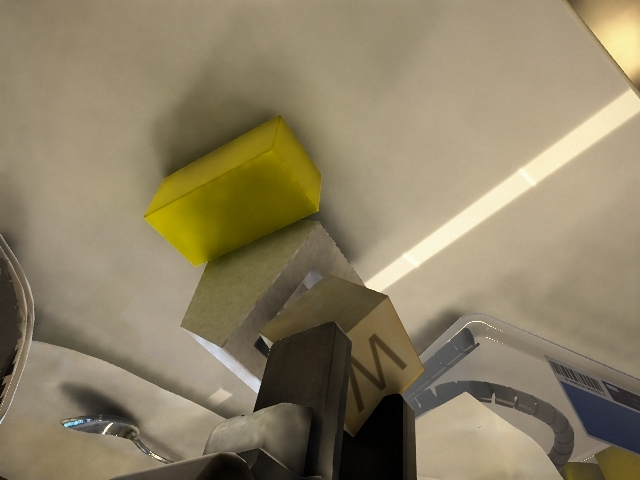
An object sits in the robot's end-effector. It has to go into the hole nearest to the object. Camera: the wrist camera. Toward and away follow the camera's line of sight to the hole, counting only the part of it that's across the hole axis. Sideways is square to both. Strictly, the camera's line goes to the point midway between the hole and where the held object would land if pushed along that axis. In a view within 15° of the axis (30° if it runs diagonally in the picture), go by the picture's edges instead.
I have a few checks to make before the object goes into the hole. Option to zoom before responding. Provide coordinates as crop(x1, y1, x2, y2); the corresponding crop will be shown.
crop(120, 130, 470, 480)
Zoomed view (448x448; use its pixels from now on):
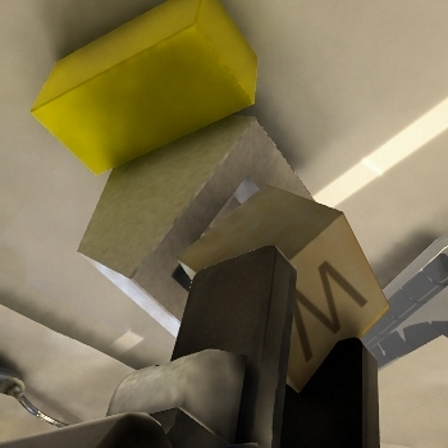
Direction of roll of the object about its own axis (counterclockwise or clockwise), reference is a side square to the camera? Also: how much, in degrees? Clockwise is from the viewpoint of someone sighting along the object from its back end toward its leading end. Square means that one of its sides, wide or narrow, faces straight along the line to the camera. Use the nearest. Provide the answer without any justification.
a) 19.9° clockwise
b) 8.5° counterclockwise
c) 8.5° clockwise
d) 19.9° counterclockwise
a
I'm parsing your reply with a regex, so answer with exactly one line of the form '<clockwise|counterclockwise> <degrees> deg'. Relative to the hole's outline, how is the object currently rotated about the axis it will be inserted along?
clockwise 9.1 deg
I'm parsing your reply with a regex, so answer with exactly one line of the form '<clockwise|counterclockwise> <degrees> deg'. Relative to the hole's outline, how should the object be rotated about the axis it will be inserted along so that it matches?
counterclockwise 9.1 deg
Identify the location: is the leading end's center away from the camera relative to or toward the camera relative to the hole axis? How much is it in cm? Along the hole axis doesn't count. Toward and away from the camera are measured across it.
1.08 cm toward
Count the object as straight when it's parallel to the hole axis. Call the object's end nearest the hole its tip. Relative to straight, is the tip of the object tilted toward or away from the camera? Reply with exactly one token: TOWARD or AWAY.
AWAY
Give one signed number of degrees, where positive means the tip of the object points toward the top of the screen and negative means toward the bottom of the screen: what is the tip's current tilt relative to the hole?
8.0
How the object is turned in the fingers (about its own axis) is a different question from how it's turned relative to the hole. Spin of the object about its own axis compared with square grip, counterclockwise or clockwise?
clockwise
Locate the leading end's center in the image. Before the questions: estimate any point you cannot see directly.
(249, 262)
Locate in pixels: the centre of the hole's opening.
(245, 260)
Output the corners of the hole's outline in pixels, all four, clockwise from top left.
(247, 173), (305, 247), (242, 344), (170, 275)
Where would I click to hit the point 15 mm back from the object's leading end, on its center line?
(282, 284)
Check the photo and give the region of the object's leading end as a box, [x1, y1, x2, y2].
[175, 181, 313, 341]
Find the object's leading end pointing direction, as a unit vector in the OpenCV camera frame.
[-0.53, -0.17, 0.83]
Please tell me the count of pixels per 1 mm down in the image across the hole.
3.6
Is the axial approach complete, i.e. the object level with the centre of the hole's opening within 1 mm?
no
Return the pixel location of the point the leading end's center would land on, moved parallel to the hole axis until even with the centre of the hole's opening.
(217, 250)
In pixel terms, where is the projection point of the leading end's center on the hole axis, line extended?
(277, 272)
